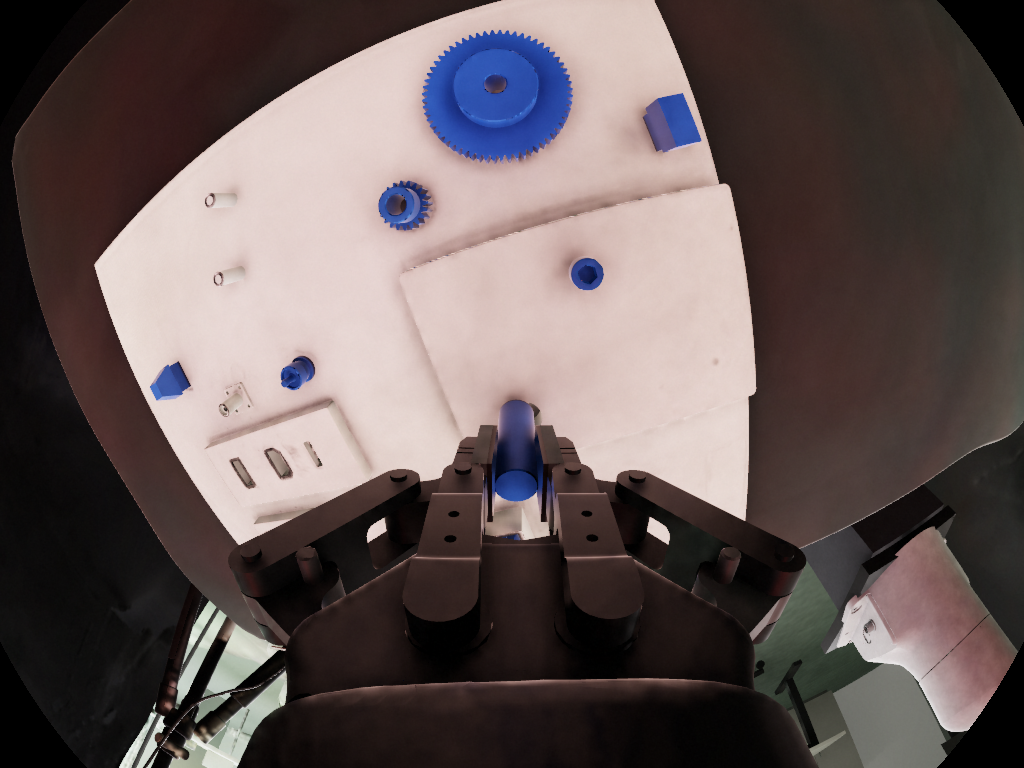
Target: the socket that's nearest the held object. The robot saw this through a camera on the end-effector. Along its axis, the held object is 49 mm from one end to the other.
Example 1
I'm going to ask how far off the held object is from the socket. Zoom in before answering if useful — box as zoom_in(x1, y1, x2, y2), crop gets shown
zoom_in(430, 350, 580, 500)
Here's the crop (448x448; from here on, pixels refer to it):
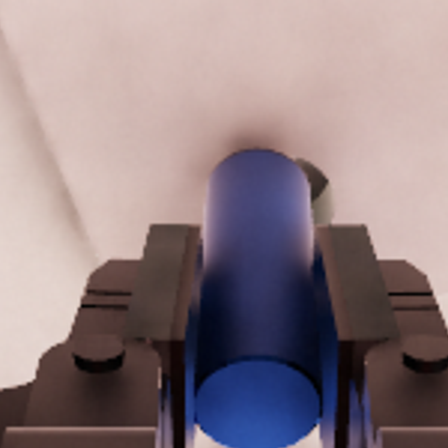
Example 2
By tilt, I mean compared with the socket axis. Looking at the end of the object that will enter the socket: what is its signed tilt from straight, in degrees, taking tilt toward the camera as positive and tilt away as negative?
4°
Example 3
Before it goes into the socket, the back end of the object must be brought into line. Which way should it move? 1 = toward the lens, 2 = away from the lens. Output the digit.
1
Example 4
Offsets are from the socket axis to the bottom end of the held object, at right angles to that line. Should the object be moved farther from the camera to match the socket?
Yes
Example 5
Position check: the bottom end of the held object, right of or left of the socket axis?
Left
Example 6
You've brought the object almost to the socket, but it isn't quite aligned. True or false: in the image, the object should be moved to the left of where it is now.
False
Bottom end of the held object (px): (257,191)
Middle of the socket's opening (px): (281,205)
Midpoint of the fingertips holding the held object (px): (258,313)
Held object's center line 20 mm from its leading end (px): (257,266)
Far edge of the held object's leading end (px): (258,234)
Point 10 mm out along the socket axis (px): (281,236)
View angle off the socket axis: 28°
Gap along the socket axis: 2.3 mm
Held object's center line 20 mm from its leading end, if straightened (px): (256,258)
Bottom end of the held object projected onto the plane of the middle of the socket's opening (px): (257,184)
